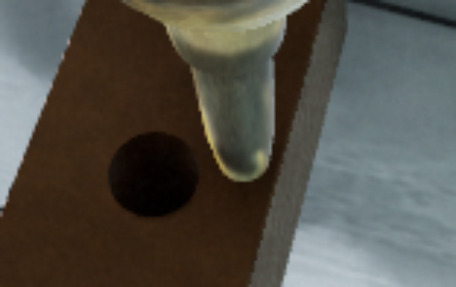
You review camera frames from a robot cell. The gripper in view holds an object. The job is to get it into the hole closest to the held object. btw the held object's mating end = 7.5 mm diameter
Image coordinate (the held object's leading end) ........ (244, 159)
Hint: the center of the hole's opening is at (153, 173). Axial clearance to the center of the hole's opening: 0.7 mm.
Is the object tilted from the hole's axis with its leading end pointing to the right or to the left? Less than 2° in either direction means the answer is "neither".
neither
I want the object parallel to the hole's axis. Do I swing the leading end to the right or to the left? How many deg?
left, 1°
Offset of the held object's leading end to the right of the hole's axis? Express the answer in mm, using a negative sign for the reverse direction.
10
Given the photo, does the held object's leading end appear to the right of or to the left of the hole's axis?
right
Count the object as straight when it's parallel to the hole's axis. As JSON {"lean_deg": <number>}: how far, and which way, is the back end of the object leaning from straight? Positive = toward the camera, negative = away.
{"lean_deg": 4}
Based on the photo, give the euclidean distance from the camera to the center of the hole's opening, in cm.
16.6 cm
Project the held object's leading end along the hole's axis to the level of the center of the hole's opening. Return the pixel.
(244, 163)
